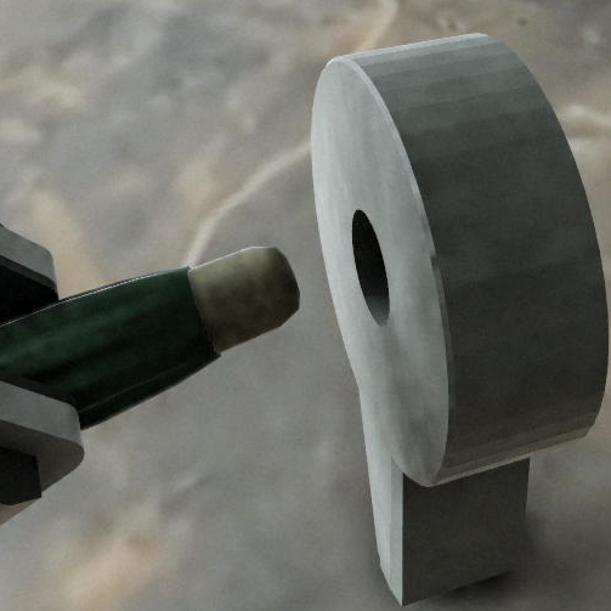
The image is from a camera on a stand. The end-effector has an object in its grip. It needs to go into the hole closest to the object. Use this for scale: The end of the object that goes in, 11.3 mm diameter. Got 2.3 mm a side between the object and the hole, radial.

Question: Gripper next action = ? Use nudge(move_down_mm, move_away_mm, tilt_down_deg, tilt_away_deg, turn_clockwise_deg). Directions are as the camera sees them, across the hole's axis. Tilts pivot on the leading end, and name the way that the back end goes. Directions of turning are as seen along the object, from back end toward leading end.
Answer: nudge(1.3, 1.3, -9, -12, 0)
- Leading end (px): [294, 274]
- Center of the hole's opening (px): [369, 267]
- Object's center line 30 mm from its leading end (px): [72, 363]
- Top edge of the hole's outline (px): [357, 209]
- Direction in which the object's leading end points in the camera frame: [0.93, -0.35, 0.14]
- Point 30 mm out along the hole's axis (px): [144, 320]
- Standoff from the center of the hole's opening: 10.4 mm
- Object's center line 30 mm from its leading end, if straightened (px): [57, 329]
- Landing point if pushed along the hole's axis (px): [370, 257]
